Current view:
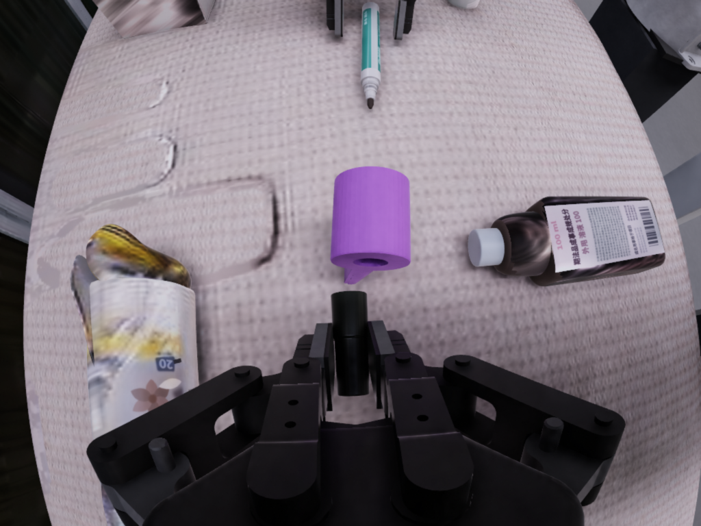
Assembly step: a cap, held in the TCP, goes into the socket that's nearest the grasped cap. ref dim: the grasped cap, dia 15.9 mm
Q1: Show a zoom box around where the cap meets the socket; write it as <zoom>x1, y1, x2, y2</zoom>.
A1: <zoom>260, 190, 480, 410</zoom>
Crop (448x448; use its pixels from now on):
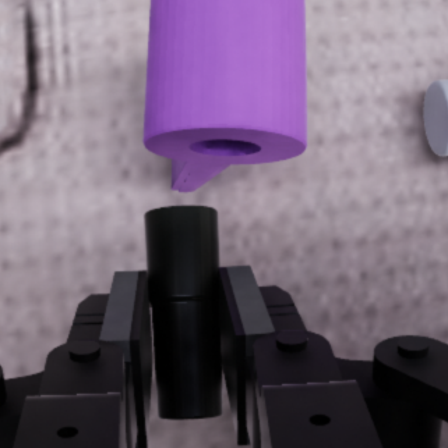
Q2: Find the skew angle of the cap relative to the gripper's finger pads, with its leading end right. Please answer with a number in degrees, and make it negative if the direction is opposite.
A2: 0
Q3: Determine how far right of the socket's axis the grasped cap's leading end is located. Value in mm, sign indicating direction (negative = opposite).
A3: -9
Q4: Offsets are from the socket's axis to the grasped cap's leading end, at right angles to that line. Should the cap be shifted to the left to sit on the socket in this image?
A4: No
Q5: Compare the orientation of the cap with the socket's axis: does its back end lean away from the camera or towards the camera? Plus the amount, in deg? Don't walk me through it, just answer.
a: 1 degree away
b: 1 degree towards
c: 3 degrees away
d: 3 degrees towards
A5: d
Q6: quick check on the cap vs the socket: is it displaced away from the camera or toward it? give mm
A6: toward the camera, 7 mm
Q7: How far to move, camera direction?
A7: 7 mm away from the camera.
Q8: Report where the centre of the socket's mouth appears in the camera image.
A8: (225, 148)
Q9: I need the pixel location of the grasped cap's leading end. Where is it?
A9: (180, 212)
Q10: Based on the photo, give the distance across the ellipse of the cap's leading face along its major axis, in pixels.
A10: 74 px
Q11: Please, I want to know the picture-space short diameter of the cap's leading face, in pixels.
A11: 14 px
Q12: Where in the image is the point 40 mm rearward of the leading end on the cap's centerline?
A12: (190, 399)
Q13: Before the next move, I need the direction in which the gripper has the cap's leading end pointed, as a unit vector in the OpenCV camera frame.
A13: [-0.05, -0.96, 0.28]
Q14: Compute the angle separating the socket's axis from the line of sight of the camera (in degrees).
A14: 77 degrees
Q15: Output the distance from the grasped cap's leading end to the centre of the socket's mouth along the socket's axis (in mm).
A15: 16 mm
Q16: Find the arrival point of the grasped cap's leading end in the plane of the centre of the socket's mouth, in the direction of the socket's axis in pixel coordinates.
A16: (183, 139)
